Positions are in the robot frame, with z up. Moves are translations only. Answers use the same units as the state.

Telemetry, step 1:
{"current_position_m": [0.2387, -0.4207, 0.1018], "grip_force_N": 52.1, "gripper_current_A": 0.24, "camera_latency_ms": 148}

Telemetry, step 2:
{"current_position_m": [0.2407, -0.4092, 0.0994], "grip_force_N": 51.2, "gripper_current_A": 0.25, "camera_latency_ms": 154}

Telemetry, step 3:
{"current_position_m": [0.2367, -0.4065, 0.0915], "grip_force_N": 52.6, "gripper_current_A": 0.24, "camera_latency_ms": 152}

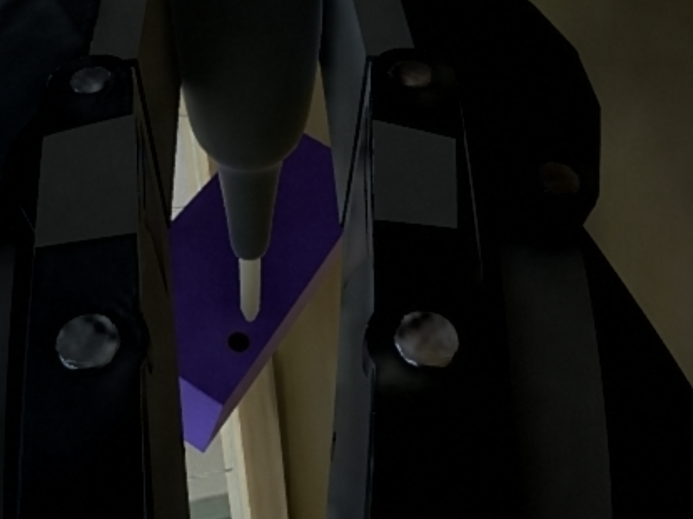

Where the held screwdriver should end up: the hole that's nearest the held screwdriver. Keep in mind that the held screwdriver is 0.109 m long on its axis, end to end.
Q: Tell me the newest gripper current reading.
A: 0.24 A
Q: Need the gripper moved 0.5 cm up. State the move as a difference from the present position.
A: [0.0000, 0.0000, 0.0050]
